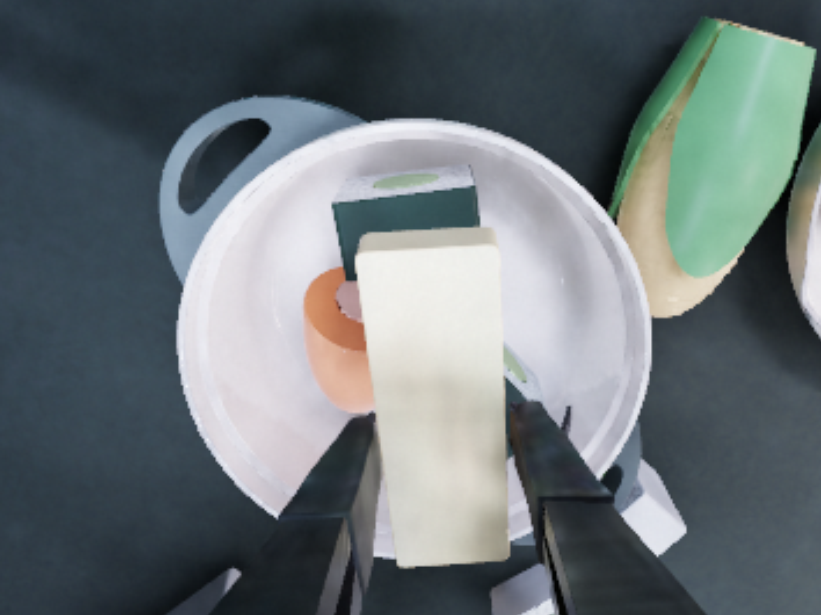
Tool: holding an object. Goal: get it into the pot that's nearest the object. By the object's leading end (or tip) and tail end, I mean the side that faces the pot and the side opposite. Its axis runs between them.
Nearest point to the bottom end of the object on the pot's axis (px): (418, 419)
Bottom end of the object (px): (441, 399)
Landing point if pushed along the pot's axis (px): (440, 348)
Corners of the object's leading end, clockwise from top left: (359, 233), (496, 225), (506, 529), (398, 537)
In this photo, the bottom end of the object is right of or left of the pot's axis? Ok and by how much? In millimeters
Right, 5 mm
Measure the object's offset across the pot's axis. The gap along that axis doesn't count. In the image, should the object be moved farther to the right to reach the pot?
No
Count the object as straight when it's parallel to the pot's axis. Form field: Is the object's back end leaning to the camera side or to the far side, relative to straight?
The back end leans 7° to the far side.
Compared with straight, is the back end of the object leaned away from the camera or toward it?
Away from the camera
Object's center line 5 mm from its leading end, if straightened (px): (442, 410)
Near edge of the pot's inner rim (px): (419, 129)
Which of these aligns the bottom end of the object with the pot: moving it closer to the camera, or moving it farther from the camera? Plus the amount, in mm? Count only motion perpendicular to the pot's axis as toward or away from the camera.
Farther, 5 mm
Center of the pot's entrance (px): (420, 366)
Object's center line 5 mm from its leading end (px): (441, 412)
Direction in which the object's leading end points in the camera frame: [-0.05, -0.48, 0.88]
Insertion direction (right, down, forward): [-0.07, -0.37, 0.93]
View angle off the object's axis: 33°
